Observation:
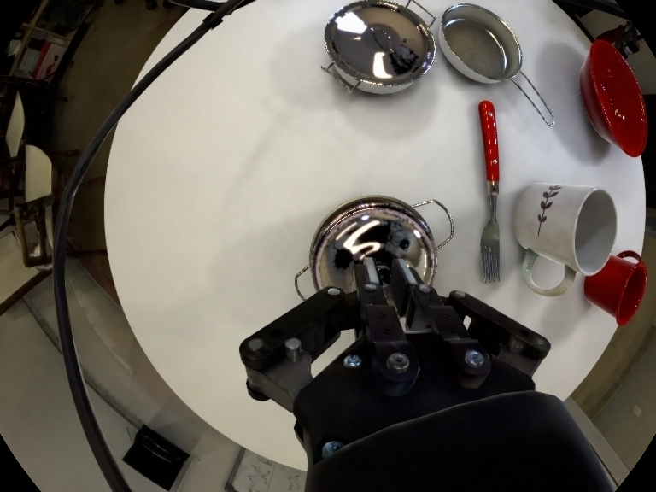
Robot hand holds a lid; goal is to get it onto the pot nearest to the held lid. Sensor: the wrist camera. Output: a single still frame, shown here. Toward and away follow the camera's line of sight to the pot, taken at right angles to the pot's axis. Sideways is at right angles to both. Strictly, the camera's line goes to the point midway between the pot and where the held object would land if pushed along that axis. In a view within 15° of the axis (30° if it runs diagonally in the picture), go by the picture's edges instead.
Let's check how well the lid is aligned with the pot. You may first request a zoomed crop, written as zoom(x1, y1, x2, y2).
zoom(240, 120, 510, 390)
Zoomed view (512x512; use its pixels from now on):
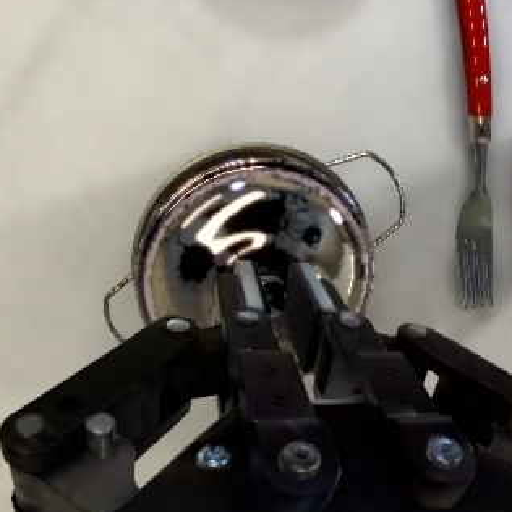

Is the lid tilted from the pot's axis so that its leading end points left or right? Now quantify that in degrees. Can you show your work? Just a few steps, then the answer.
Leading end at (258, 282)
10 mm back along its center line: (263, 291)
If it were straight, that would be at (262, 290)
The difference has a component of 0.9 px right
At about 2.73 px/mm, that's 0.9 / 2.73 = 0.3 mm
Its rear end leans asin(0.3 / 10) = 2° that way, so its leading end points left
Answer: left, 2°

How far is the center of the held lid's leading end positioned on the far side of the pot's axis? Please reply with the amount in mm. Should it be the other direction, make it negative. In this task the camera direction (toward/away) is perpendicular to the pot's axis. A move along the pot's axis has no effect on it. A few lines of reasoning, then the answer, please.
Leading end at (258, 282), pot at (254, 266)
Gap along the axis ≈ 4.4 mm
Pushed straight on, it lands at (257, 278)
Its miss has a component of 12.4 px farther from the camera
Scale that way ≈ 2.42 px/mm
Offset = 12.4 / 2.42 = 5.1 mm
Answer: +5.1

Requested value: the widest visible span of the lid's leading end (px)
243 px

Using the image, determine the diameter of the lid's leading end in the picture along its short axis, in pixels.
226 px

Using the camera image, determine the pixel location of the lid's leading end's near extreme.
(212, 167)

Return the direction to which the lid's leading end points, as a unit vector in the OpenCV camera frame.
[0.02, -0.24, 0.97]

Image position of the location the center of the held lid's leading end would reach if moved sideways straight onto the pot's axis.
(255, 269)

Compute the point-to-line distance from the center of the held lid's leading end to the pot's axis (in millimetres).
5.2 mm
